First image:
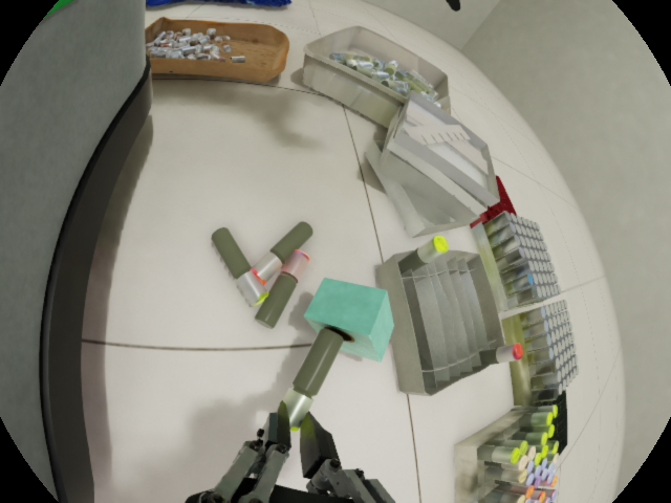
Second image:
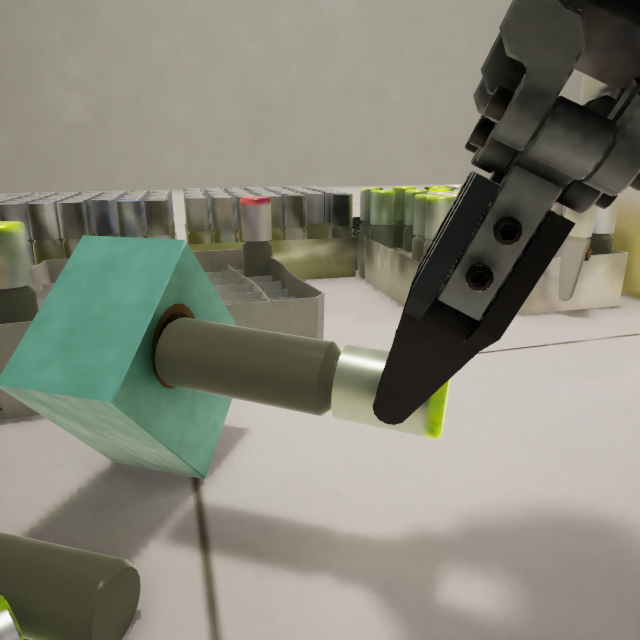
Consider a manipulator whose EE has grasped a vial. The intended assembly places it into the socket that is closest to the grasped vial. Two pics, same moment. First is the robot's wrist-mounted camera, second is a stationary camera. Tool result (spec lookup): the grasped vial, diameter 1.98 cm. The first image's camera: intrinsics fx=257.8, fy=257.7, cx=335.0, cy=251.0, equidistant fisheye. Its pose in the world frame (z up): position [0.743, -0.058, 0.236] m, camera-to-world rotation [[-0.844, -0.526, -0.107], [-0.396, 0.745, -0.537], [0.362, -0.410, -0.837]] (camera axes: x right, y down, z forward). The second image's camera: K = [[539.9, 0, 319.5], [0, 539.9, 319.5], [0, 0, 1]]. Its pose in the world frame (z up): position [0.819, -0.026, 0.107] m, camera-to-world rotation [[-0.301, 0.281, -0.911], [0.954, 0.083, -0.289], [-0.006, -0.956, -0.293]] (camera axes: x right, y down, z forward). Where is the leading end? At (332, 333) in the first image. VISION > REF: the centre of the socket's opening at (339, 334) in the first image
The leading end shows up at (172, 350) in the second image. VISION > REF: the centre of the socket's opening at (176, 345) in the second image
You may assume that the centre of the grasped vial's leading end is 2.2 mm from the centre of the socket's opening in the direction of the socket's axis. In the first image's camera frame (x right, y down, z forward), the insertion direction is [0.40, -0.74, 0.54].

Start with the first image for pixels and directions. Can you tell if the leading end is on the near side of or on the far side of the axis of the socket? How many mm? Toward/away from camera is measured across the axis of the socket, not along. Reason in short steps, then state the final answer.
The first image: leading end at (332, 333), socket at (339, 334)
The second image: leading end at (172, 350), socket at (176, 345)
Let g be the gap along the axis, d the offset away from the first image's camera, and s the offset to the right in the first image
s ≈ -5.0 mm
In the first image it looks 1.5 mm out along the axis: 0.96 g + 0.28 d = 1.5
In the second image it looks 1.4 mm across the axis (down is positive): 0.78 d - 0.63 s = 1.4
Solving: g = 2.2 mm, d = -2.2 mm
Answer: Near side, 2.2 mm
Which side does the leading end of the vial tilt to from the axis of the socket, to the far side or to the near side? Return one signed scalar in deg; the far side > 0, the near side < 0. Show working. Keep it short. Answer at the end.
If it were straight, the vial would be seen about 74° from end-on
It's seen about 78° from end-on
Its tail end leans 78 - 74 = 4° to the far side, so its leading end points to the near side
Answer: -4
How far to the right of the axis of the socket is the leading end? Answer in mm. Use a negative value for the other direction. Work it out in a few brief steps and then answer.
Leading end at (332, 333), socket at (339, 334)
Gap along the axis ≈ 2.2 mm
Pushed straight in, it lands at (333, 331)
Its miss has a component of 6.5 px left
Scale that way ≈ 1.32 px/mm
Offset = 6.5 / 1.32 = 4.9 mm
Answer: -4.9
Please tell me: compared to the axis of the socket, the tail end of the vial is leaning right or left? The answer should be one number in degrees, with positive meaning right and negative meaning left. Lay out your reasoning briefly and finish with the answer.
Leading end at (332, 333)
50 mm back along its center line: (302, 393)
If it were straight, that would be at (303, 393)
The difference has a component of 1.7 px left
At about 1.42 px/mm, that's 1.7 / 1.42 = 1.2 mm
Its tail end leans asin(1.2 / 50) = 1° that way, so its leading end points right
Answer: -1
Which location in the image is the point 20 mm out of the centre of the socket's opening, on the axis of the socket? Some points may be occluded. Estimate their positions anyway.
(328, 357)
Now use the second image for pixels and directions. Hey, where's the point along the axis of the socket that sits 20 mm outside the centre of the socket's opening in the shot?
(237, 352)
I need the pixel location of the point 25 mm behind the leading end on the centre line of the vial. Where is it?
(252, 365)
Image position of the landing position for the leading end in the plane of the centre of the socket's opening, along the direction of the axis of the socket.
(166, 349)
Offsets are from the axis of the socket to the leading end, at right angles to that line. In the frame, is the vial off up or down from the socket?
down
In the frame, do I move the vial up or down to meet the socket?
up
